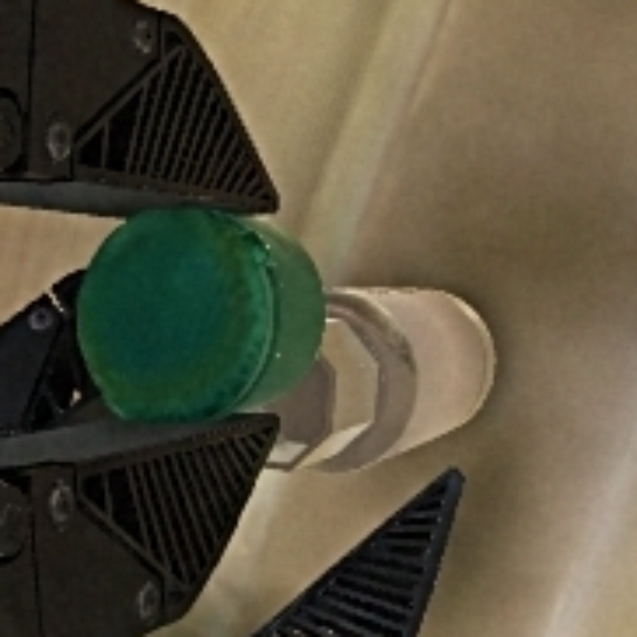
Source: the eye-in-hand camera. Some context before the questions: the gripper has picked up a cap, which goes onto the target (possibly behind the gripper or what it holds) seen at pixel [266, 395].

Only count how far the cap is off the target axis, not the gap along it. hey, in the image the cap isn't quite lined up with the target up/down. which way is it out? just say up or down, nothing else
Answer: up
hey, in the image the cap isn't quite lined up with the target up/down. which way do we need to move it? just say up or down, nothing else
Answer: down
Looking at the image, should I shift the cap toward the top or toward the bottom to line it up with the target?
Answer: Shift it toward the bottom of the image.
